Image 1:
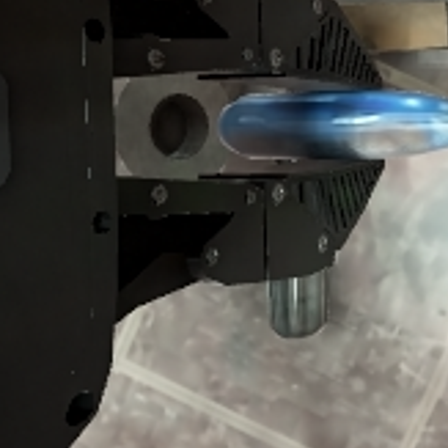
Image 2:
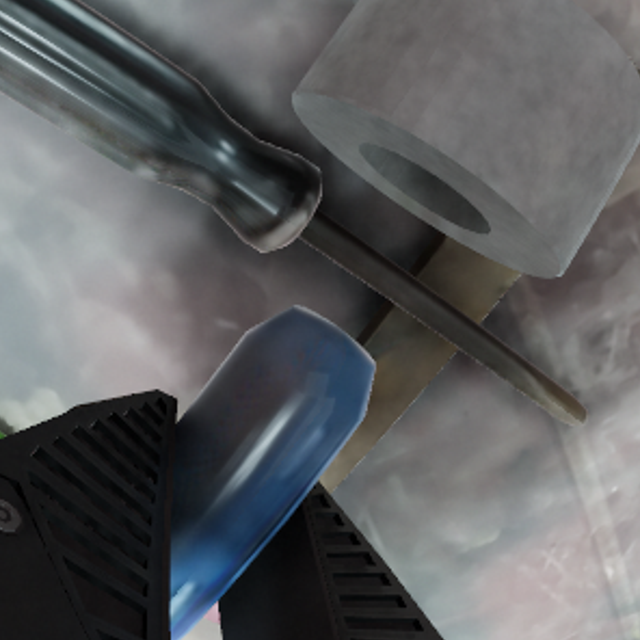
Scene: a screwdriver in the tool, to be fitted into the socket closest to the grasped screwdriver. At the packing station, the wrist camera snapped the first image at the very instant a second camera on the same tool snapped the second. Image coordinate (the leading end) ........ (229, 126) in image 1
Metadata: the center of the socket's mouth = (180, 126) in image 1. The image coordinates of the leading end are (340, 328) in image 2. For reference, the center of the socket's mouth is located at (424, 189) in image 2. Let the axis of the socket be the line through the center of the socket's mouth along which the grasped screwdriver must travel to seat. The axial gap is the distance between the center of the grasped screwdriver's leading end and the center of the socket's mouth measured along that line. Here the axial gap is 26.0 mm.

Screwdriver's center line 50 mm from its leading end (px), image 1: (359, 125)
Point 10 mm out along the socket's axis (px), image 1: (201, 126)
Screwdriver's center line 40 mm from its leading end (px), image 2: (199, 511)
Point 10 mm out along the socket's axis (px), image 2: (390, 240)
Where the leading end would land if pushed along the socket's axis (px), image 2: (432, 190)
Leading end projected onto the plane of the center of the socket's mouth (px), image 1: (173, 126)
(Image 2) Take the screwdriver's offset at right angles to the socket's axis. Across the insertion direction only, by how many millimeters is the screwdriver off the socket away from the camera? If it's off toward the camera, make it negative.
-2.8 mm
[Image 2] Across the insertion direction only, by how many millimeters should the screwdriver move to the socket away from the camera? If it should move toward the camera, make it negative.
+2.8 mm
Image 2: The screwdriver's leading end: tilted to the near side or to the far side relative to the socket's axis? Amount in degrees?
Near side, 9°
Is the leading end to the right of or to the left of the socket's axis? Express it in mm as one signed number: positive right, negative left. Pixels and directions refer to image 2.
1.1
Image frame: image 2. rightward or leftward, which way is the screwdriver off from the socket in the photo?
rightward
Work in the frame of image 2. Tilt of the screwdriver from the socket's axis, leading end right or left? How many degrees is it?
Right, 3°
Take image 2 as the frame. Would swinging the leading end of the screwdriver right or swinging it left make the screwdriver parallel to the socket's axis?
Left
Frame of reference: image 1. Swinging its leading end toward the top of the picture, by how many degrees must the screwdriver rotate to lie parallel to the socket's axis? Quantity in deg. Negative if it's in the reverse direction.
1
